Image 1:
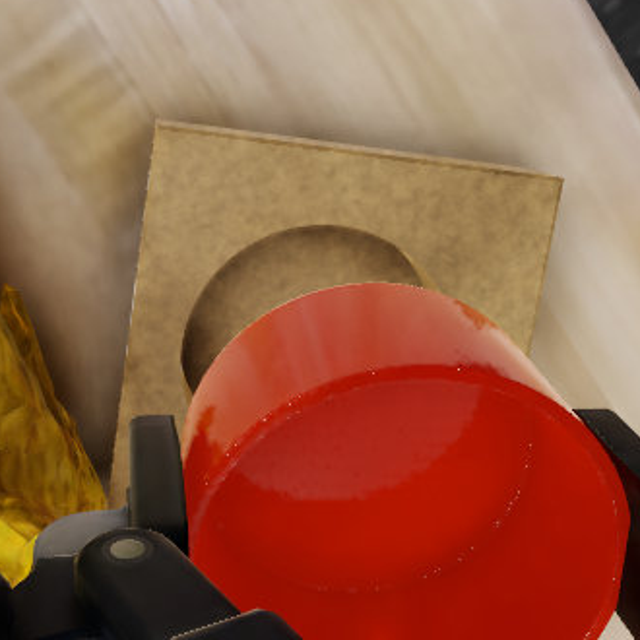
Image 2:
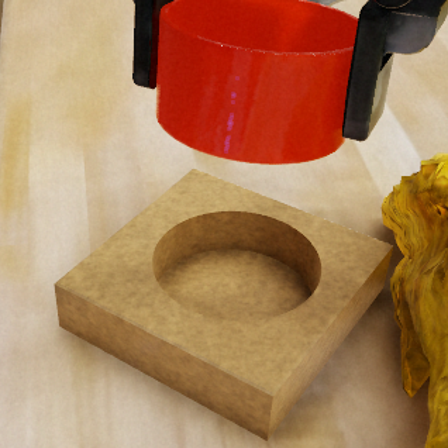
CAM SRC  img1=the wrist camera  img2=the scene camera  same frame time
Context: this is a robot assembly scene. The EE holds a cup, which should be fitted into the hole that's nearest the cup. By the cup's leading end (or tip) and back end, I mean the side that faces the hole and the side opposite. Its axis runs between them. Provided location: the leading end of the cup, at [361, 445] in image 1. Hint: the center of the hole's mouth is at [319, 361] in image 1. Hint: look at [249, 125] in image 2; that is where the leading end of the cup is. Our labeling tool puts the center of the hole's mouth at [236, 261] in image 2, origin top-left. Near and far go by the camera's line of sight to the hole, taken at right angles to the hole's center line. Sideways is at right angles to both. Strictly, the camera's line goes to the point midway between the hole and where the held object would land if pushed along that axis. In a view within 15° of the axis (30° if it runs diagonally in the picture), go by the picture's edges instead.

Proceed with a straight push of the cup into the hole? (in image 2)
No. Swing the cup's back end 4 degrees to the left and 9 degrees toward the viewer, pivoting on its leading end. Shift the cup 1.1 mm to the left and 3.9 mm away from the viewer. Then guide it straight in.
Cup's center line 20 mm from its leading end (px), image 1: [385, 515]
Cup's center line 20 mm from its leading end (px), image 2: [259, 63]
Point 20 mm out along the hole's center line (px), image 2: [239, 218]
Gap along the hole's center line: 60.1 mm
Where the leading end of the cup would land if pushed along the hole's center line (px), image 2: [238, 269]
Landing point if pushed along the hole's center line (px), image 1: [308, 347]
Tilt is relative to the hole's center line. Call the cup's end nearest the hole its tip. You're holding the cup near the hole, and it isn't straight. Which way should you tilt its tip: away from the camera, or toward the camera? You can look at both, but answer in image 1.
away
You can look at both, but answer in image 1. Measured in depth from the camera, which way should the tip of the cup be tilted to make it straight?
Away from the camera
